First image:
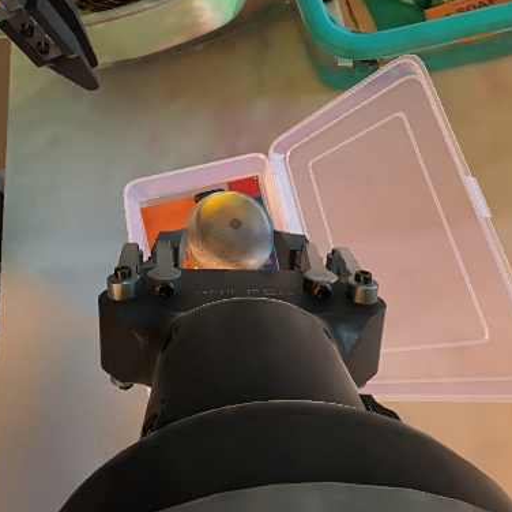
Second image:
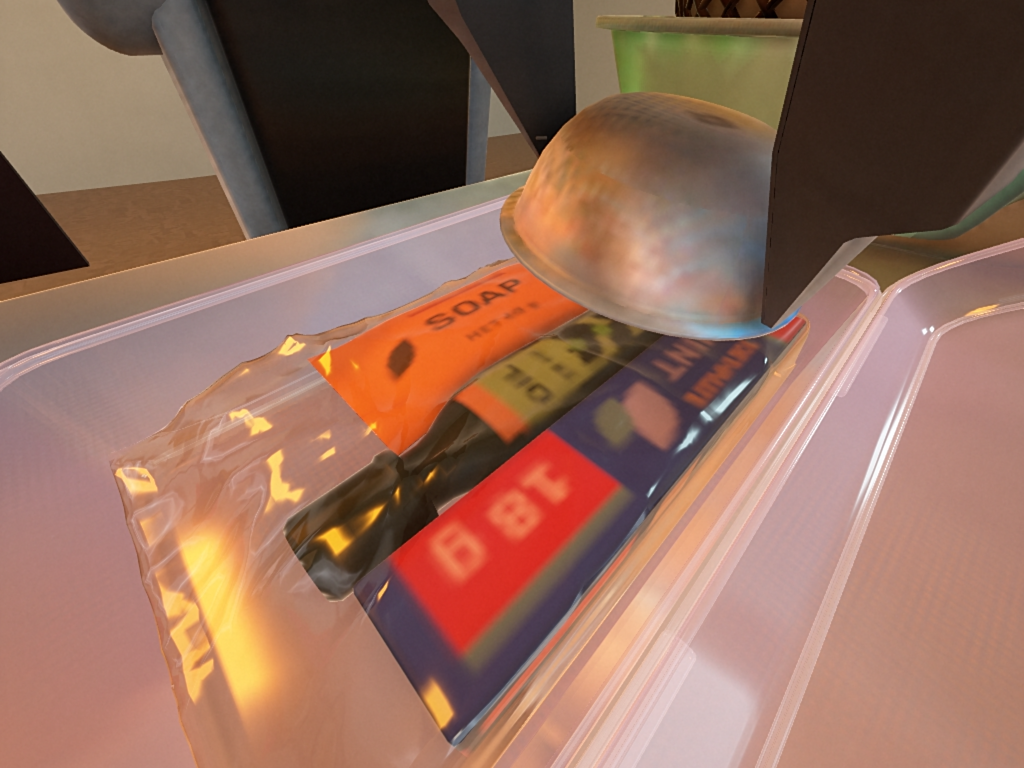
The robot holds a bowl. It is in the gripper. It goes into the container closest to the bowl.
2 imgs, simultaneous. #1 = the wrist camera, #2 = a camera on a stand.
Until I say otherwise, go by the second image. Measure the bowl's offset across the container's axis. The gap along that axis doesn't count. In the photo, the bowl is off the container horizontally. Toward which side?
The right side
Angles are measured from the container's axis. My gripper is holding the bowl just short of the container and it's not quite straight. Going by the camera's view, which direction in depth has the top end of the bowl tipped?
Toward the camera
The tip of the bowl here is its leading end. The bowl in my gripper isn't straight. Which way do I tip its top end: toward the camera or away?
Away from the camera.
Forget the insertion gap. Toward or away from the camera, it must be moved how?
Toward the camera
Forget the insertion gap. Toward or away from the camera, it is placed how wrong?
Too far away from the camera
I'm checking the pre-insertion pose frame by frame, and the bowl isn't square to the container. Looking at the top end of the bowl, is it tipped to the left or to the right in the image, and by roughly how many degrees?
To the right, about 8.0°
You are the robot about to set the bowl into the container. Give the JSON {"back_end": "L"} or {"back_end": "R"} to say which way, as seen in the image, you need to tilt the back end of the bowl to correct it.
{"back_end": "L"}
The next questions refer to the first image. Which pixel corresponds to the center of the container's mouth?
(214, 276)
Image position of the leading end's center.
(229, 233)
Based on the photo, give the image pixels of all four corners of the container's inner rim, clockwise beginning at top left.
(124, 183), (264, 152), (324, 390), (155, 425)
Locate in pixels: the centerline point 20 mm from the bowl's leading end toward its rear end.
(230, 223)
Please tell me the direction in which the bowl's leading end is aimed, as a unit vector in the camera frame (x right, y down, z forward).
[-0.04, 0.34, 0.94]
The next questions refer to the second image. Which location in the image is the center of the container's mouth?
(504, 315)
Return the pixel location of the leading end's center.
(647, 239)
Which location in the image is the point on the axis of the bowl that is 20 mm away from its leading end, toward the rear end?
(697, 120)
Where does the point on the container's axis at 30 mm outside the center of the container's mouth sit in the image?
(504, 153)
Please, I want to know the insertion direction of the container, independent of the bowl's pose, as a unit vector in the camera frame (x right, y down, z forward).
[-0.01, 0.72, 0.69]
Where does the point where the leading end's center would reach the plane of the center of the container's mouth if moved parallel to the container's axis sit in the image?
(630, 303)
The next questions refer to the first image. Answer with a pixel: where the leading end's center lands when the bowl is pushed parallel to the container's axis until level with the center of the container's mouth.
(230, 237)
